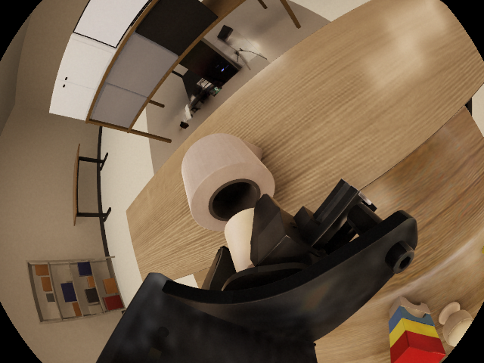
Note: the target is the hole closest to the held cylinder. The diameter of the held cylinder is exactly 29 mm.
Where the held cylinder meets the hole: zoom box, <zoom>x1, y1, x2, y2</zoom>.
<zoom>180, 140, 290, 250</zoom>
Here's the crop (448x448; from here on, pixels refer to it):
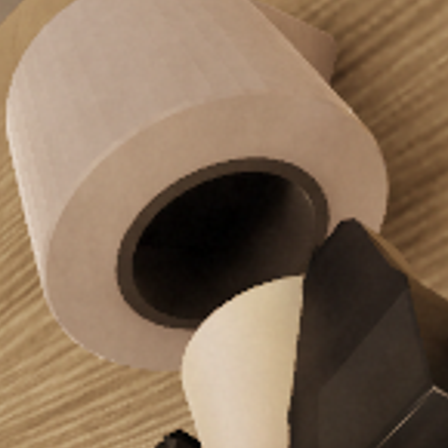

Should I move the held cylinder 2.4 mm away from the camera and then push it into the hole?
Not yet. That move goes the wrong way. Tilt the held cylinder's rear end 3° right and 6° away from the camera, pivoting on its leading end. Move the held cylinder 2.4 mm towards the camera. Then slide it straight in.
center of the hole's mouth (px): (226, 251)
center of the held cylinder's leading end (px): (282, 353)
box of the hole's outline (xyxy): [131, 172, 315, 319]
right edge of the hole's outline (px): (312, 205)
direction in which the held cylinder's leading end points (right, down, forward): [-0.28, -0.52, 0.81]
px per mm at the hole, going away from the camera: 4.4
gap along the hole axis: 19.9 mm
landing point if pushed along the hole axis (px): (232, 260)
